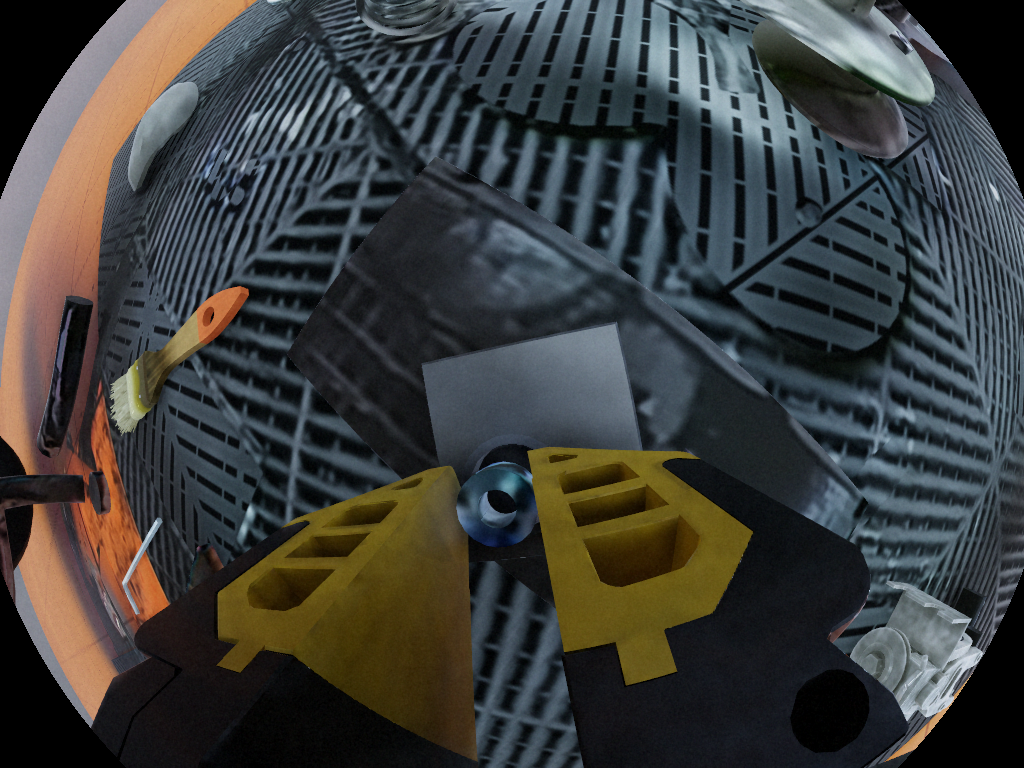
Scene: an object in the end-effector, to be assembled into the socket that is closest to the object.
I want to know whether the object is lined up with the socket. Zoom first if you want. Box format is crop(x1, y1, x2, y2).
crop(390, 390, 580, 580)
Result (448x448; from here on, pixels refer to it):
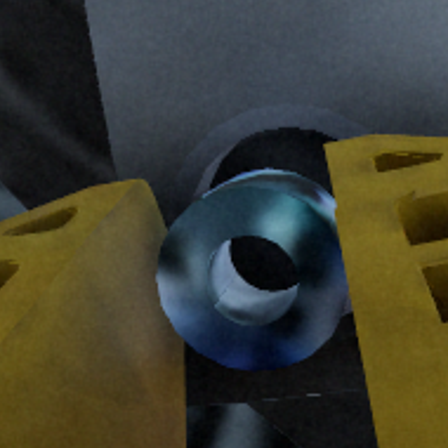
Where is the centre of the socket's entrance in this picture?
(290, 230)
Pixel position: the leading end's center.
(271, 250)
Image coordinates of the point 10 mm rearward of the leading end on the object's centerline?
(256, 273)
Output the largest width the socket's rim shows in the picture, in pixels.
206
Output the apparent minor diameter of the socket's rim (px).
196
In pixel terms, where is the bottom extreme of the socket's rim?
(290, 328)
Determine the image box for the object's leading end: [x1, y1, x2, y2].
[190, 168, 355, 328]
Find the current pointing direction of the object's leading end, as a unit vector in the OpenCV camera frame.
[0.13, 0.07, 0.99]
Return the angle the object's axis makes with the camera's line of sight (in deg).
15.4
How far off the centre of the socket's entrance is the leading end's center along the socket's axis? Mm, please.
4.7 mm
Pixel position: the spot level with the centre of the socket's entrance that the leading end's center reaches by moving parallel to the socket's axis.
(279, 240)
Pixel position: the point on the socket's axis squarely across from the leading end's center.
(283, 239)
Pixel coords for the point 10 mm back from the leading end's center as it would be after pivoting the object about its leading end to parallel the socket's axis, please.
(253, 275)
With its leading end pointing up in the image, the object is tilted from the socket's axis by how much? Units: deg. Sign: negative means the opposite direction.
-1.3
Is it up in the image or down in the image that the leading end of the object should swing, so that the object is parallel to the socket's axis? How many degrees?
1.3 degrees up
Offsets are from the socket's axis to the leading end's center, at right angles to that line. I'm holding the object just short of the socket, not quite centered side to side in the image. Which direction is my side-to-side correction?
Rightward.
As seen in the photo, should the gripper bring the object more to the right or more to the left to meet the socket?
It should bring it more to the right.
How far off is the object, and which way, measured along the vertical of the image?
1.3 mm toward the bottom
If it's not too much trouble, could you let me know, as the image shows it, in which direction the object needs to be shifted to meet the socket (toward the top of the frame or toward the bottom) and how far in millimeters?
Toward the top of the frame, 1.3 mm
